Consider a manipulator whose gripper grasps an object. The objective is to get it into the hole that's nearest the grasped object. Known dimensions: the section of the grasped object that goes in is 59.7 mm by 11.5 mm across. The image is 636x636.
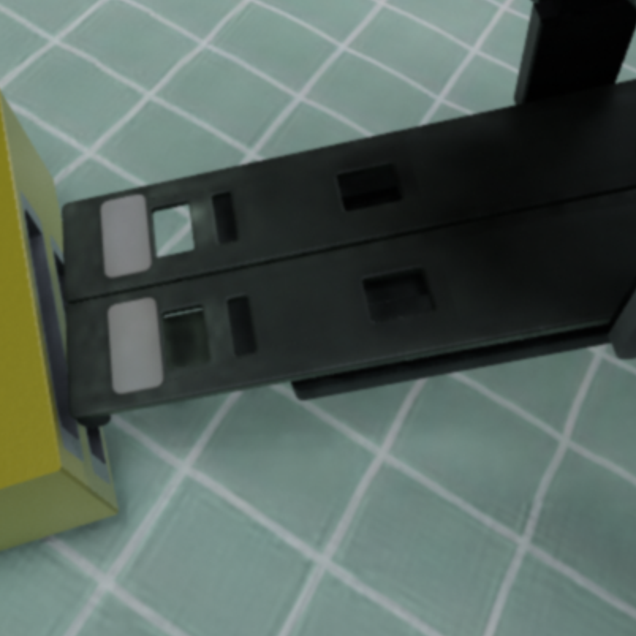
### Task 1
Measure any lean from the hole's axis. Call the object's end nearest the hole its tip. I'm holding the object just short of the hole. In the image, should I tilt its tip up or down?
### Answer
Down

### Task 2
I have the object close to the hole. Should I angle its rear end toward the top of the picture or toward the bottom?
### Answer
Top

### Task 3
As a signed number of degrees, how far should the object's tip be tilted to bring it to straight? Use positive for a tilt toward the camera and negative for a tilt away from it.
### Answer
+5°

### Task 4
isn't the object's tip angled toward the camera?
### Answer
no

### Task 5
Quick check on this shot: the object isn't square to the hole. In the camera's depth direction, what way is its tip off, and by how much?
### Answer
Away from the camera, 5°
